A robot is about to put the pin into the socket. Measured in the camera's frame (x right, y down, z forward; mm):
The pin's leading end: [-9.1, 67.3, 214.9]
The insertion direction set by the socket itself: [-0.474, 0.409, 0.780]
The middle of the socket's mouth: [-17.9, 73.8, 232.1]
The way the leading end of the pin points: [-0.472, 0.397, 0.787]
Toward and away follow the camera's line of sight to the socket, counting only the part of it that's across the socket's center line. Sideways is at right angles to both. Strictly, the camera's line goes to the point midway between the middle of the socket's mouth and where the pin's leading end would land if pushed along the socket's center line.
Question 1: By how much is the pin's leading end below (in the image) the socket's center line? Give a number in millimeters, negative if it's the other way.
1.7
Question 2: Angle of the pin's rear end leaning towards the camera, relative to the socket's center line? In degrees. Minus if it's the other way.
0.4
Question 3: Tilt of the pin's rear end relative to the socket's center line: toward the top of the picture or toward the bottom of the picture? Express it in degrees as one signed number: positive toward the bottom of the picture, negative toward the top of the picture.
0.7
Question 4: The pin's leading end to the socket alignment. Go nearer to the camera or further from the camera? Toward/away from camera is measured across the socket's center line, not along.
further
